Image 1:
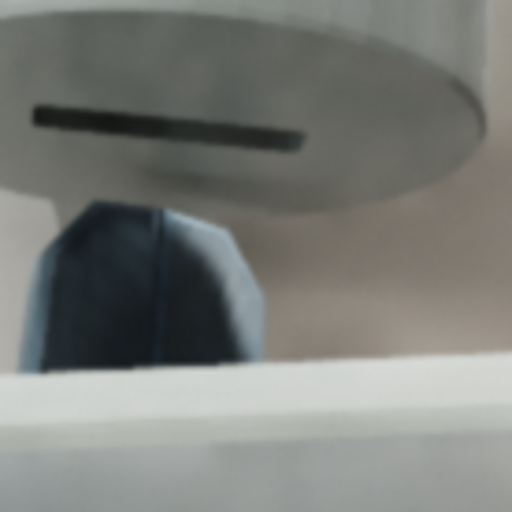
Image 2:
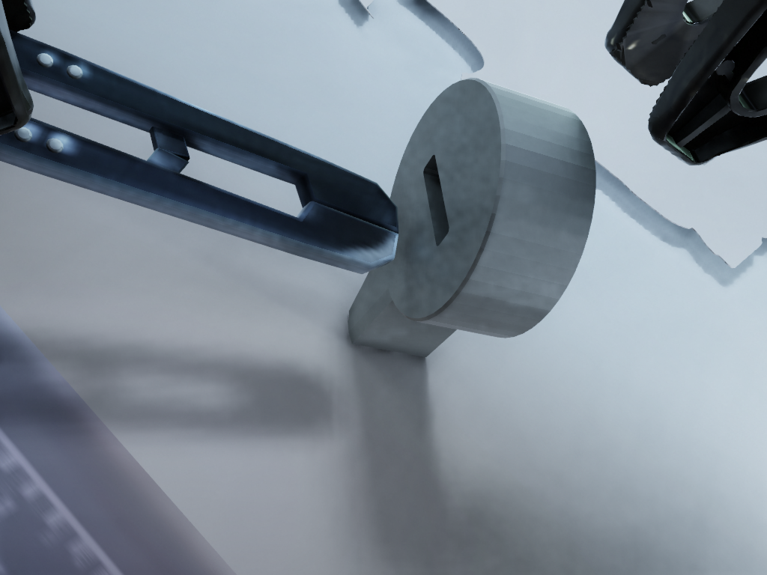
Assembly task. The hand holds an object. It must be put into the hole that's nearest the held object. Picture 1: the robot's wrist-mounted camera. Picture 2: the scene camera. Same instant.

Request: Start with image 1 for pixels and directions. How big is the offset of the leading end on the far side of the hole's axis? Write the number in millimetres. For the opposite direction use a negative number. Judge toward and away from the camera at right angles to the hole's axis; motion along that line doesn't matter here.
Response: 12

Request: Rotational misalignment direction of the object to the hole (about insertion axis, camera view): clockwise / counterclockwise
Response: clockwise

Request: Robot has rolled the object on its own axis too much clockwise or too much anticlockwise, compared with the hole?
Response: clockwise

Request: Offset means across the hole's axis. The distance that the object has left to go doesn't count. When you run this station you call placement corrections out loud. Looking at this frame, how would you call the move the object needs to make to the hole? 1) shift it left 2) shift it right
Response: 2

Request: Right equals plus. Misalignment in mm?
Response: -1 mm

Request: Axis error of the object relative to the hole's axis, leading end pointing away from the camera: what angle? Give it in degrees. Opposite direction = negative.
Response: 8

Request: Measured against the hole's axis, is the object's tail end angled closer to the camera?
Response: yes
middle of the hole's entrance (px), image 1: (168, 129)
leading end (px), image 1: (154, 214)
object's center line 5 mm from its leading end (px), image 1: (150, 269)
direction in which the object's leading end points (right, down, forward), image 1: [0.07, -0.95, 0.29]
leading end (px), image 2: (394, 237)
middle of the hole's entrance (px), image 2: (435, 199)
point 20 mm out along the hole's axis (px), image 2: (343, 175)
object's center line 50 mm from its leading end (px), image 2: (163, 152)
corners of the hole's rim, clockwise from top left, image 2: (434, 152), (449, 230), (436, 248), (422, 170)
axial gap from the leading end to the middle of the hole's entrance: 3 mm
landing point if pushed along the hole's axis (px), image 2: (408, 240)
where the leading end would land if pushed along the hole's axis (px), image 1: (157, 176)

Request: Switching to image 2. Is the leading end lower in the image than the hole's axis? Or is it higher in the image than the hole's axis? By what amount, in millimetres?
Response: lower, 9 mm

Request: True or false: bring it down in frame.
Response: False
